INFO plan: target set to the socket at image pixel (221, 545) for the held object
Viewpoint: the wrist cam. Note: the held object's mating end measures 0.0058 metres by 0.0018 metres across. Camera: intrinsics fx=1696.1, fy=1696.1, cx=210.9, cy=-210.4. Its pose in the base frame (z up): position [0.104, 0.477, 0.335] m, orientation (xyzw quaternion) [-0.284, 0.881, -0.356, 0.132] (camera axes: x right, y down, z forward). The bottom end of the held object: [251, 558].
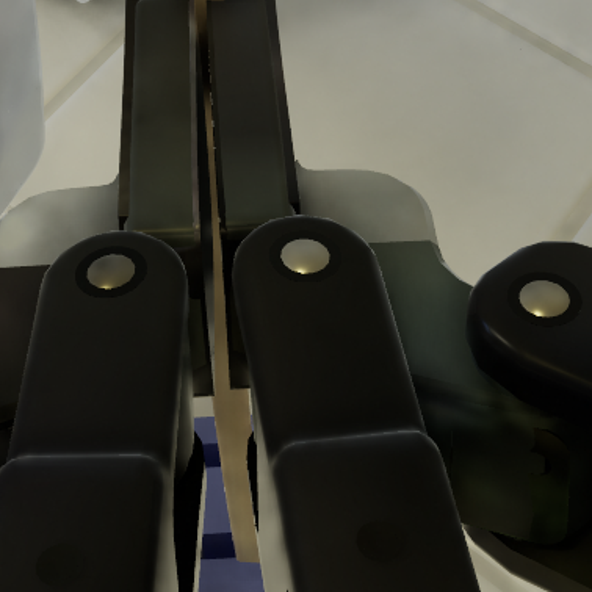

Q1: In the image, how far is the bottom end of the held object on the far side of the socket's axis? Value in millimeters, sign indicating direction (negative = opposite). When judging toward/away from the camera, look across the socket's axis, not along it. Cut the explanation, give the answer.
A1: -4.7
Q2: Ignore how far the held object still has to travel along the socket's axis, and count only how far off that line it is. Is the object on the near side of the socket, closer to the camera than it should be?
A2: Yes
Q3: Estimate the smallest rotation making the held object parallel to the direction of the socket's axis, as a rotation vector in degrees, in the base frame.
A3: [1, 0, 0]
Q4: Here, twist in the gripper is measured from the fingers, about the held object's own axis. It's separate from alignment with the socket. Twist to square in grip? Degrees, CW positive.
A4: -7°
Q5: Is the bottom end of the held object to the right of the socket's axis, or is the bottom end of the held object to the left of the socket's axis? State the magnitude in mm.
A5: right, 5.1 mm
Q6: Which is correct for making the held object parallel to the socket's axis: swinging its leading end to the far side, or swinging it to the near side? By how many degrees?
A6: near side, 1 degree
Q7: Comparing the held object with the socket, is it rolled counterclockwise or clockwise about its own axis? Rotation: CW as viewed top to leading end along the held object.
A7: clockwise
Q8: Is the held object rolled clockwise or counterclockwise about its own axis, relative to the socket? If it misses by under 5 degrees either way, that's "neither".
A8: clockwise
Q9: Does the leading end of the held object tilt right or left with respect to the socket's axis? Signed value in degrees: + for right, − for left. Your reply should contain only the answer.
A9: 1
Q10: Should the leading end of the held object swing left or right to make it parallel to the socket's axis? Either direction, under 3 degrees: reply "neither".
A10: neither
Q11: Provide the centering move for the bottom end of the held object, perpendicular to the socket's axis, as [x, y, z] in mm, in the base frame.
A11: [7.0, -0.4, 0.0]
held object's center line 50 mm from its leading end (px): [241, 438]
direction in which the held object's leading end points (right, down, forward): [0.05, 0.69, 0.72]
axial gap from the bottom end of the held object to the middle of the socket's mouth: 5.8 mm
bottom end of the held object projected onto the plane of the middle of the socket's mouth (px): [252, 571]
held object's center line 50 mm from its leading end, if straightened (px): [247, 434]
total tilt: 1 degree
